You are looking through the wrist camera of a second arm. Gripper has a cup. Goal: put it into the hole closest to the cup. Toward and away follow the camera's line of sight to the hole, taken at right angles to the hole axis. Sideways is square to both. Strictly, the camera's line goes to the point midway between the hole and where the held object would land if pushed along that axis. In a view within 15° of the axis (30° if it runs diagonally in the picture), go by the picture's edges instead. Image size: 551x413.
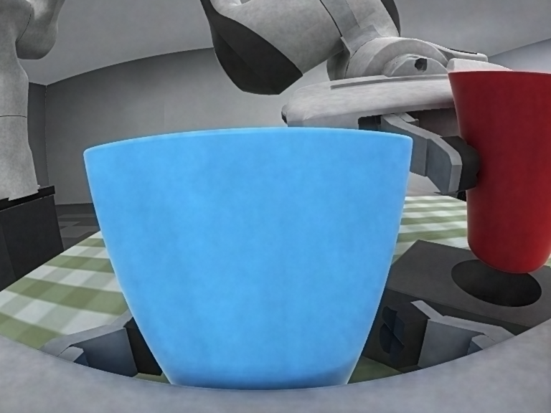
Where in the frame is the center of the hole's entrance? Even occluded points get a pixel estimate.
(497, 279)
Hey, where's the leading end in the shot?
(508, 245)
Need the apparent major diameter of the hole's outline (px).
93 px
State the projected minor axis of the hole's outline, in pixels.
42 px
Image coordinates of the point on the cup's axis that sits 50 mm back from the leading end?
(522, 146)
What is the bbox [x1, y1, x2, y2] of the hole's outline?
[451, 259, 541, 306]
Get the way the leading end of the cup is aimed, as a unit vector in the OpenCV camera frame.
[0.21, 0.90, 0.38]
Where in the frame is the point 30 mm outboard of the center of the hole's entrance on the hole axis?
(509, 223)
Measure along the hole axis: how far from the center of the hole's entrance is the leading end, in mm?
18.4 mm
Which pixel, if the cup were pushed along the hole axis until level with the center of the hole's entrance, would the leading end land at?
(500, 279)
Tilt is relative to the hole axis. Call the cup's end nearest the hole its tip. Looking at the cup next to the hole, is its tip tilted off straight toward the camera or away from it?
Its tip is tilted off away from the camera.
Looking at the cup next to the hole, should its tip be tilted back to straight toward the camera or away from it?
Its tip should be tilted back toward the camera.
